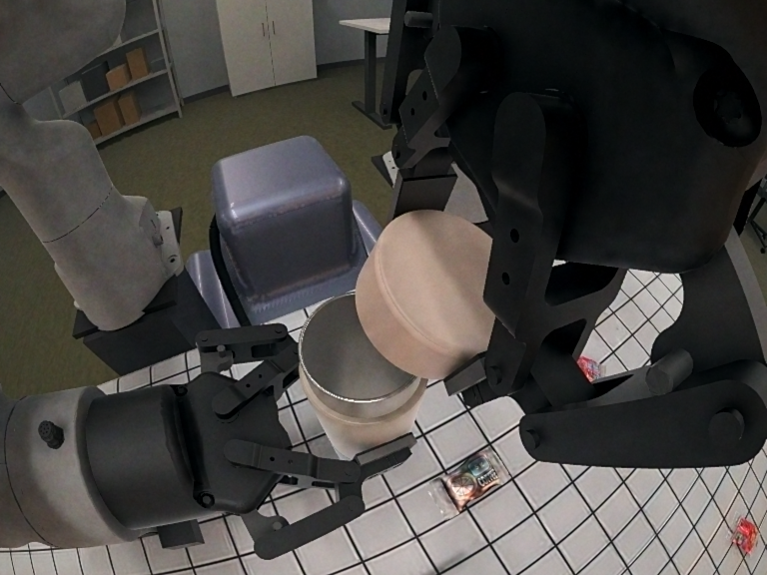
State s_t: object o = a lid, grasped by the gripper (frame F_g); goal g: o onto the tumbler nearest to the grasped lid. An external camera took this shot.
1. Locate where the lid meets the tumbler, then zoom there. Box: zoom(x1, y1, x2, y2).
zoom(280, 90, 680, 490)
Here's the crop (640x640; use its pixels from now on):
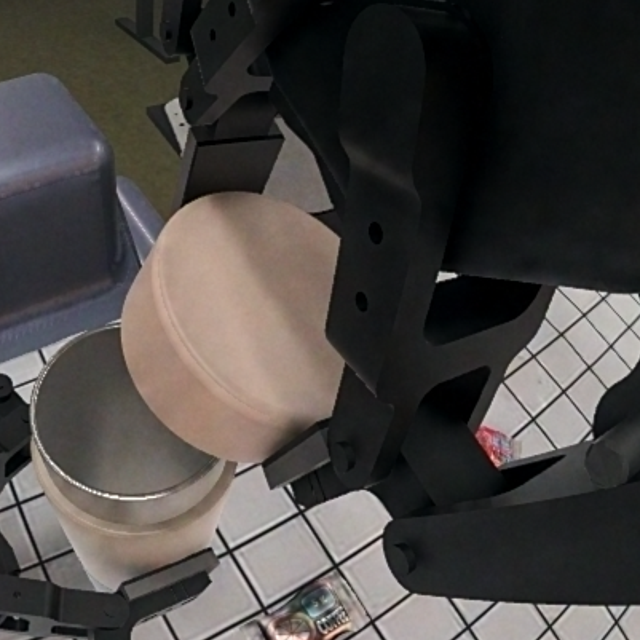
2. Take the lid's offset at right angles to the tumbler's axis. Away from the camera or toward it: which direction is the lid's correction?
Toward the camera.
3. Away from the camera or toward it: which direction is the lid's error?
Away from the camera.
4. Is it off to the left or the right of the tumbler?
right
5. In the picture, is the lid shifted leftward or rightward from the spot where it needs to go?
It's shifted rightward.
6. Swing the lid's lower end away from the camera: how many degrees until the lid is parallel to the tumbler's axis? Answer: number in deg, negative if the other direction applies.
-6
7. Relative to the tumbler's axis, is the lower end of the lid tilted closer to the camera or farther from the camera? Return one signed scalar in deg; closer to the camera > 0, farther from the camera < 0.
-6
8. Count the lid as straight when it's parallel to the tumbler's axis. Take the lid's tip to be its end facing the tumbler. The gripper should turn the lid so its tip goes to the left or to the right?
So the tip goes to the right.
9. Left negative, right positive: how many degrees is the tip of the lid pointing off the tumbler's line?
-20°
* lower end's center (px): (237, 346)
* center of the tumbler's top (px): (132, 401)
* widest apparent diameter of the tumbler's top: 209 px
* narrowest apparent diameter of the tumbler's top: 180 px
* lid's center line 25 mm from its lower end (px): (286, 297)
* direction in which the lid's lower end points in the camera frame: [-0.34, 0.49, 0.80]
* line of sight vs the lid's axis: 39°
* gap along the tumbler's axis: 12.0 mm
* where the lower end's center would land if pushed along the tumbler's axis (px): (232, 371)
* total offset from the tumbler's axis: 29.3 mm
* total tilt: 21°
